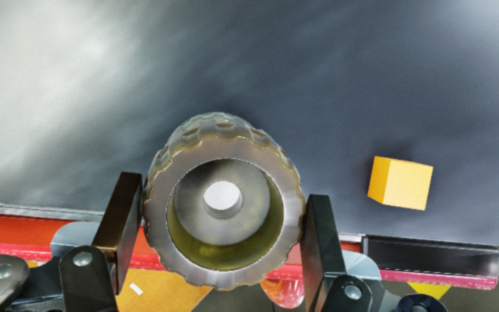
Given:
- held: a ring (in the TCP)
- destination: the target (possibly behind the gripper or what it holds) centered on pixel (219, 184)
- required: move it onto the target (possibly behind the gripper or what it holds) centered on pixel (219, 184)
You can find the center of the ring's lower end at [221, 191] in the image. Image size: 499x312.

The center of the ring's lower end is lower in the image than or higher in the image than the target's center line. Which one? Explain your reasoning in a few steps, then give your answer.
Leading end at [221, 191], target at [219, 184]
Gap along the axis ≈ 3.2 mm
Pushed straight on, it lands at [220, 190]
Its miss has a component of 5.5 px down in the image
Scale that way ≈ 2.32 px/mm
Offset = 5.5 / 2.32 = 2.4 mm
=> Lower
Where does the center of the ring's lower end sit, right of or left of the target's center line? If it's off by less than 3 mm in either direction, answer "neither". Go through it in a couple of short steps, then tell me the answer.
Leading end at [221, 191], target at [219, 184]
Gap along the axis ≈ 3.2 mm
Pushed straight on, it lands at [220, 190]
Its miss has a component of 1.4 px right
Scale that way ≈ 2.36 px/mm
Offset = 1.4 / 2.36 = 0.6 mm
=> neither
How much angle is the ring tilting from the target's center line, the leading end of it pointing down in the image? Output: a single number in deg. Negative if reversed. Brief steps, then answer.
Leading end at [221, 191]
30 mm back along its center line: [225, 214]
If it were straight, that would be at [225, 208]
The difference has a component of 6.5 px down in the image
At about 2.78 px/mm, that's 6.5 / 2.78 = 2.3 mm
Its rear end leans asin(2.3 / 30) = 4° that way, so its leading end points up in the image
=> -4
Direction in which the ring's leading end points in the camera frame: [-0.11, -0.19, 0.97]
